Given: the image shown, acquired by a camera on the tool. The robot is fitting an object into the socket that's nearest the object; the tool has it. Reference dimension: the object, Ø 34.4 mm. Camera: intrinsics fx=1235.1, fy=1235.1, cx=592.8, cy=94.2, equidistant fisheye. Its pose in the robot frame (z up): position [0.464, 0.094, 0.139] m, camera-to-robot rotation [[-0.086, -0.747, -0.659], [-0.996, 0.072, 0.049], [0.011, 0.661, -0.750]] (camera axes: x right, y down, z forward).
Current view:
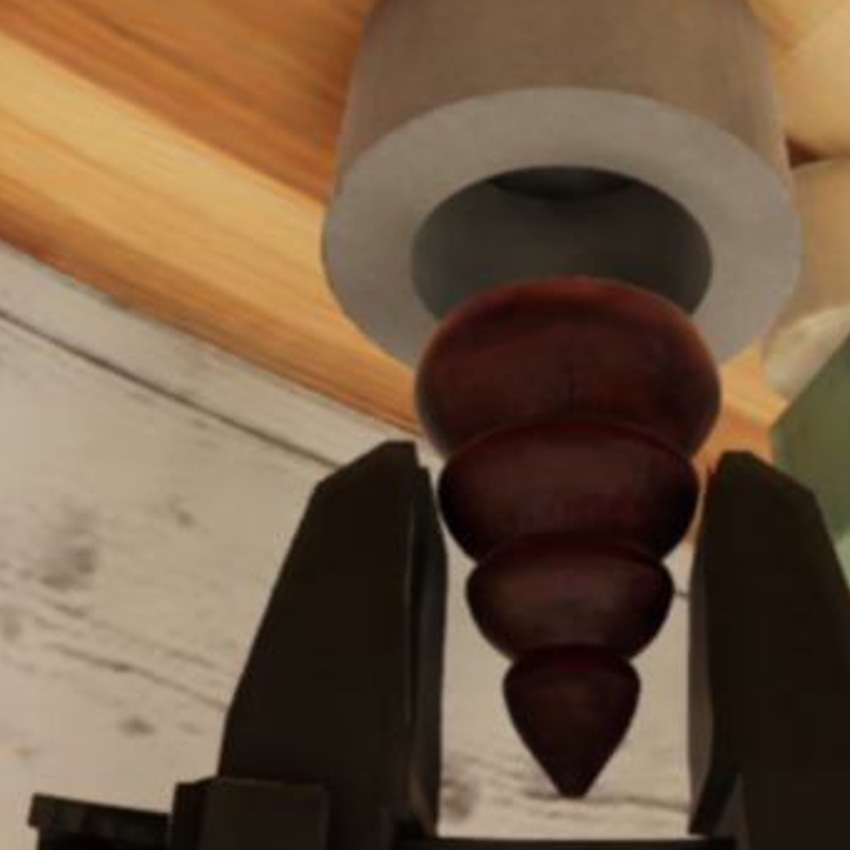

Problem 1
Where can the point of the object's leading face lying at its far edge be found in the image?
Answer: (565, 410)
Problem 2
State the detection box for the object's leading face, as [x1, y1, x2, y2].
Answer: [434, 266, 697, 410]
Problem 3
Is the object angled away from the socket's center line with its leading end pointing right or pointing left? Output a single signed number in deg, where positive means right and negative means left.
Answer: -0.8
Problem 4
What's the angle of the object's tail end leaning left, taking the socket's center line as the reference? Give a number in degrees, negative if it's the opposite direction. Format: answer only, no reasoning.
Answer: -0.8
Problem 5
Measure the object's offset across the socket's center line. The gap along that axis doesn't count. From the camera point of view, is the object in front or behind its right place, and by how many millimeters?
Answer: In front, 7.3 mm
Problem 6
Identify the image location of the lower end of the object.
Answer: (566, 344)
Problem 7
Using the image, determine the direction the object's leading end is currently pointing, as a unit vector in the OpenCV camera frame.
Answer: [-0.02, -0.71, 0.70]
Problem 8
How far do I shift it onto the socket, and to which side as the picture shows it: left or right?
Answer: 0.7 mm to the left
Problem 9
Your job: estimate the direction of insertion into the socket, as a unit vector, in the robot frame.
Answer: [0.00, 0.00, -1.00]
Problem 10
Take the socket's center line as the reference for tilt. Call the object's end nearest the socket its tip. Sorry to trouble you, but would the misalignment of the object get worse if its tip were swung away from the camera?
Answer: No
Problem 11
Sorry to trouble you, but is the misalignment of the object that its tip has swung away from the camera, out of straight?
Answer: No
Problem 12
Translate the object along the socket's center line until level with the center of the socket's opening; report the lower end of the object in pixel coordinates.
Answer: (566, 235)
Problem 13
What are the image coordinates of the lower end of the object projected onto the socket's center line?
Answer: (560, 380)
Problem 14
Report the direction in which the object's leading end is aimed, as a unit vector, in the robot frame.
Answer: [0.07, 0.01, -1.00]
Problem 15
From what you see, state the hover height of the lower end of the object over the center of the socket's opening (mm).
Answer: 16.9 mm
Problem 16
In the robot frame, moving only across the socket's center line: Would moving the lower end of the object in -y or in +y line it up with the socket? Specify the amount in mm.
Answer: +y, 1.4 mm
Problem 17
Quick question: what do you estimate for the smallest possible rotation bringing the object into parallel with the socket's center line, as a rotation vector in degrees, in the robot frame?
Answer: [0, 4, 0]
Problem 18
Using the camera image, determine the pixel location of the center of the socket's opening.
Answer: (561, 273)
